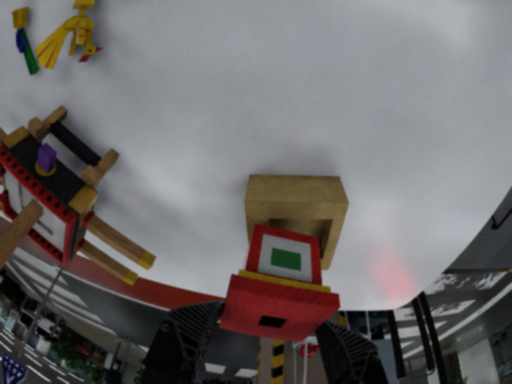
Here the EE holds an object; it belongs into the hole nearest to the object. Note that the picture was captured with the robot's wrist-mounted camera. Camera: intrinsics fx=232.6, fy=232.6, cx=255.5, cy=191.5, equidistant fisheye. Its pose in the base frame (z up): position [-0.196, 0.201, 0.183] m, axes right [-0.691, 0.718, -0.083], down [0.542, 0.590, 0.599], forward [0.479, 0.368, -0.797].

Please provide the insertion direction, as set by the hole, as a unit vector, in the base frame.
[0.00, 0.00, -1.00]
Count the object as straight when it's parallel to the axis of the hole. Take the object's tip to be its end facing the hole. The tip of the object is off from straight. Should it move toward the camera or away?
toward
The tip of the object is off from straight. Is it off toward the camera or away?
away
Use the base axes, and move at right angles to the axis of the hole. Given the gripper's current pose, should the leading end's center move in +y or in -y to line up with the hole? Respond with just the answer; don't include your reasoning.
+y
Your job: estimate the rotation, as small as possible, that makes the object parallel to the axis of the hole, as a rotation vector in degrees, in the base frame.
[-3, 0, 0]
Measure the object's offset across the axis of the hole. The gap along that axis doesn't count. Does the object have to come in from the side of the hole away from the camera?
No
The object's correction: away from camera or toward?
Away from the camera.
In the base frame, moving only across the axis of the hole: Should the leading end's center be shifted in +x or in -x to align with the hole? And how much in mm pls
-x, 12 mm
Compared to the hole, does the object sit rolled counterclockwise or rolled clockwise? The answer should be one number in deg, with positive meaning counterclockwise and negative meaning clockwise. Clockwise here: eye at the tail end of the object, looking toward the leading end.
-14
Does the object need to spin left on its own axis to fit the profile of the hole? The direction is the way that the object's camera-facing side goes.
yes
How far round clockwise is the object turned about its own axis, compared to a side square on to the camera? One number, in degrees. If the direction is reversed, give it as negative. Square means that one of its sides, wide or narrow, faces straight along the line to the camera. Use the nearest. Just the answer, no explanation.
13
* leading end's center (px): [278, 251]
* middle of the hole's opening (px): [298, 240]
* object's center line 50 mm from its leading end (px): [274, 300]
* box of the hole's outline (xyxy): [267, 218, 333, 258]
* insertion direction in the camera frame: [0.08, -0.60, 0.80]
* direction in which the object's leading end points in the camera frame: [0.13, -0.56, 0.82]
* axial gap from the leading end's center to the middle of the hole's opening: 13 mm
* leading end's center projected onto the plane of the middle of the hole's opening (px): [278, 239]
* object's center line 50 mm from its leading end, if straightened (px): [277, 302]
